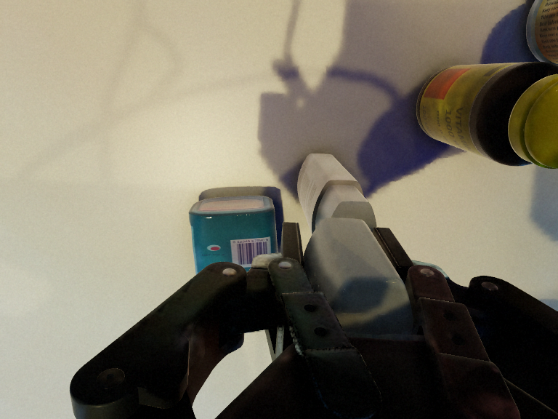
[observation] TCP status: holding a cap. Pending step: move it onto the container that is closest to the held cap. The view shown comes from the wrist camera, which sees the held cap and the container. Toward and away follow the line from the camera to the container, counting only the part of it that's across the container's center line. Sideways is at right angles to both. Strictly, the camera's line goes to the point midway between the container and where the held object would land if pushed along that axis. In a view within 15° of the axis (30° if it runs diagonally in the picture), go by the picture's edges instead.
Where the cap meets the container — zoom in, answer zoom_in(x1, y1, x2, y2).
zoom_in(250, 150, 430, 330)
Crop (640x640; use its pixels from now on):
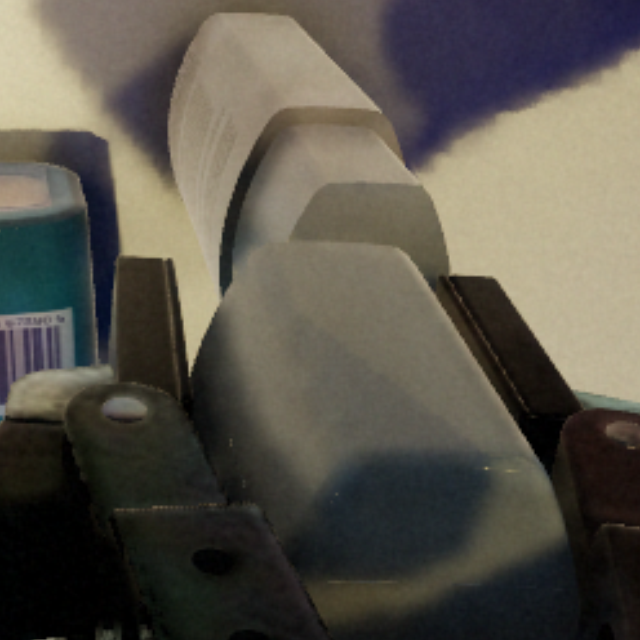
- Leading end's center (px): [308, 425]
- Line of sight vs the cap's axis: 33°
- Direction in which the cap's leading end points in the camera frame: [-0.04, -0.36, 0.93]
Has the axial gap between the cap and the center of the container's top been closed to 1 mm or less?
No
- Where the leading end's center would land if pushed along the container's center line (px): [269, 328]
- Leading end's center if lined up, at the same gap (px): [409, 421]
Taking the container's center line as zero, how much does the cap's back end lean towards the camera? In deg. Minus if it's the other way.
-1
